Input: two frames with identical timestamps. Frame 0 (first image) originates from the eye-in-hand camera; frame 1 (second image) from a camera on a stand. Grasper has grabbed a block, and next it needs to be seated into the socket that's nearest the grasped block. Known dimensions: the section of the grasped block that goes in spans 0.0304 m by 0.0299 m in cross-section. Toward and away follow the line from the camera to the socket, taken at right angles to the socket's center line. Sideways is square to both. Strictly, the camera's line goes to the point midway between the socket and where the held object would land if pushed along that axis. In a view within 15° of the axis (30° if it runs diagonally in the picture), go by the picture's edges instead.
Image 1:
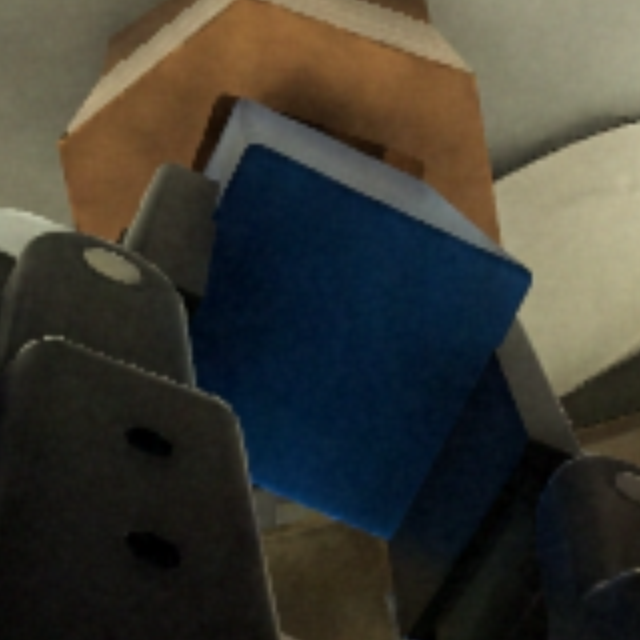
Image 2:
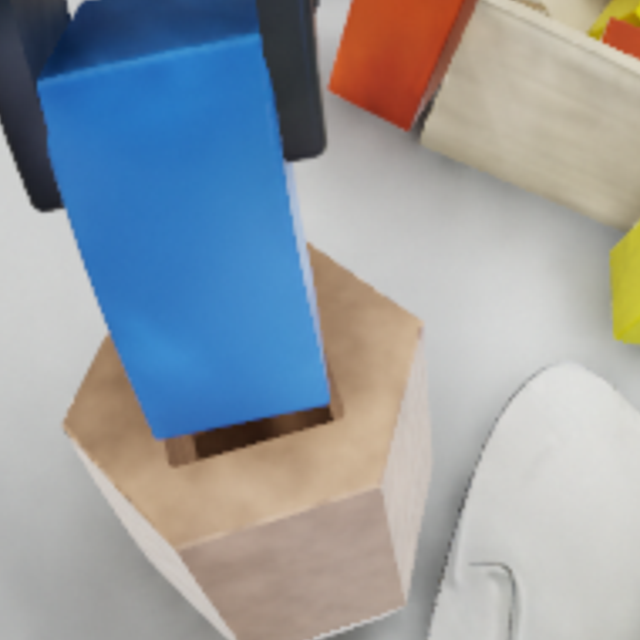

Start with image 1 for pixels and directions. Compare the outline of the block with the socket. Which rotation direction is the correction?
Counterclockwise

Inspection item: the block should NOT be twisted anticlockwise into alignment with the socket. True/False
False

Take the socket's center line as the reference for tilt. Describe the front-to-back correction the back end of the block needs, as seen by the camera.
Leaning away from the camera

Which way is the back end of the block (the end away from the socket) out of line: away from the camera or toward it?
Toward it

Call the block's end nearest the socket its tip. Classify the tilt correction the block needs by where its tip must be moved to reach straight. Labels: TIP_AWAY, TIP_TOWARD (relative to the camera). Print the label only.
TIP_TOWARD

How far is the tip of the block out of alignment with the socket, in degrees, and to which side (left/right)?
2 degrees, left

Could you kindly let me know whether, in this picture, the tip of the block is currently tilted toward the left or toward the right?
The tip is tilted toward the left.

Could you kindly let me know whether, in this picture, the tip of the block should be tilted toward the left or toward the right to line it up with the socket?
The tip should be tilted toward the right.
